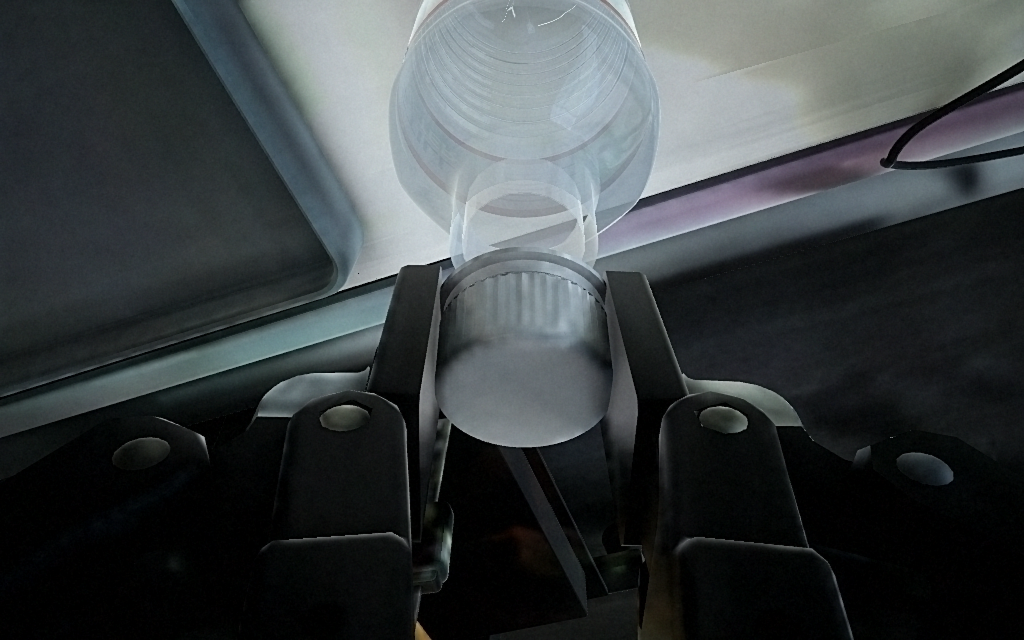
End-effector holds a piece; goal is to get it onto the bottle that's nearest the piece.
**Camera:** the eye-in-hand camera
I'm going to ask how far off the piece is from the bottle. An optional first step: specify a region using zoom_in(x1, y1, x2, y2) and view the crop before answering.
zoom_in(290, 90, 710, 510)
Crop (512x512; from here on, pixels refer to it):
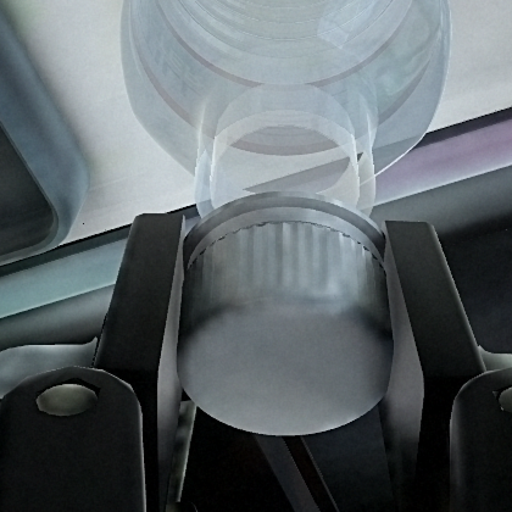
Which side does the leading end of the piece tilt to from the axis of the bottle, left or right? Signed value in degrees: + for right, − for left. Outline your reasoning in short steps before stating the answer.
Leading end at [285, 271]
10 mm back along its center line: [286, 331]
If it were straight, that would be at [285, 323]
The difference has a component of 1.0 px right
At about 8.52 px/mm, that's 1.0 / 8.52 = 0.1 mm
Its back end leans asin(0.1 / 10) = 1° that way, so its leading end points left
=> -1
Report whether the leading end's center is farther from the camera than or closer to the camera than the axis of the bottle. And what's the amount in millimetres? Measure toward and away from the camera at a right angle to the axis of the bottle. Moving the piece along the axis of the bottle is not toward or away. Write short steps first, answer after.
Leading end at [285, 271], bottle at [284, 191]
Gap along the axis ≈ 25.9 mm
Pushed straight on, it lands at [286, 163]
Its miss has a component of 27.7 px closer to the camera
Scale that way ≈ 5.84 px/mm
Offset = 27.7 / 5.84 = 4.7 mm
=> Closer, 4.7 mm
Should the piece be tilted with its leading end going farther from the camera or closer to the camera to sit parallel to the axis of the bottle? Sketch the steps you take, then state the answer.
If it were straight, the piece would be seen about 37° from end-on
It's seen about 45° from end-on
Its back end leans 45 - 37 = 8° farther from the camera, so its leading end points closer to the camera
=> Farther
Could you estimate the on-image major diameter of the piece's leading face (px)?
219 px
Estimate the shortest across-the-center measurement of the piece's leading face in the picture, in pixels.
156 px
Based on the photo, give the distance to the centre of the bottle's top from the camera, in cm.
15.3 cm
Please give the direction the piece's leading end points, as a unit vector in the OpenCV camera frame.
[0.00, -0.71, 0.70]
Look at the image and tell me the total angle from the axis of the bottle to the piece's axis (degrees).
8 degrees
